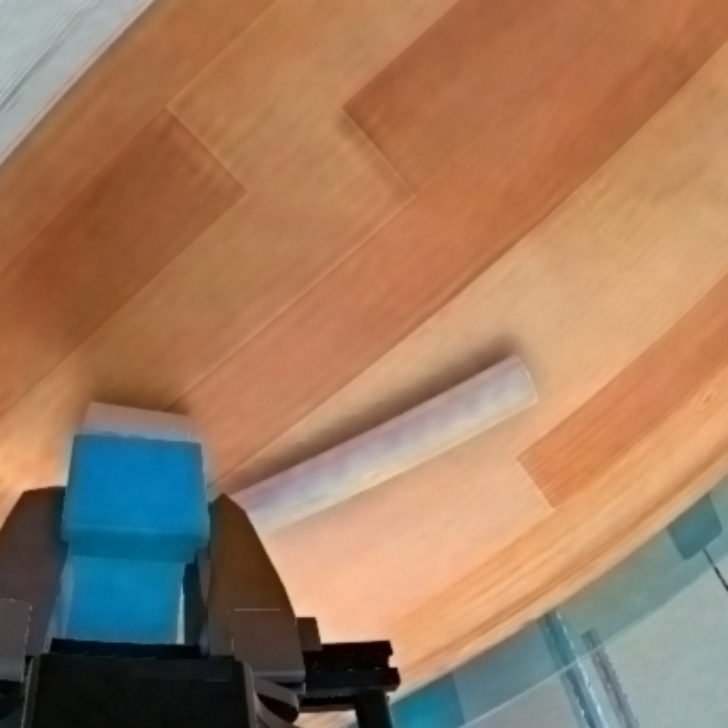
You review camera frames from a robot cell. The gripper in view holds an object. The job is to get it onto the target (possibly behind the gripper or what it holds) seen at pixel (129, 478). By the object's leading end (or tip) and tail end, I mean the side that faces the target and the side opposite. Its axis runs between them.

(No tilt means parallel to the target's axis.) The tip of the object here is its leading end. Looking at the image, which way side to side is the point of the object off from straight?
Left
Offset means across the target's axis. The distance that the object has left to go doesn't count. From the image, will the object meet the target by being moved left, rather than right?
Yes
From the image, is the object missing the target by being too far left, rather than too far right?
No
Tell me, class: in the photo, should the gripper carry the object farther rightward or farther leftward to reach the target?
It should carry it farther leftward.
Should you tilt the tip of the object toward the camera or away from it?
away
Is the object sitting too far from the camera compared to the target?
No
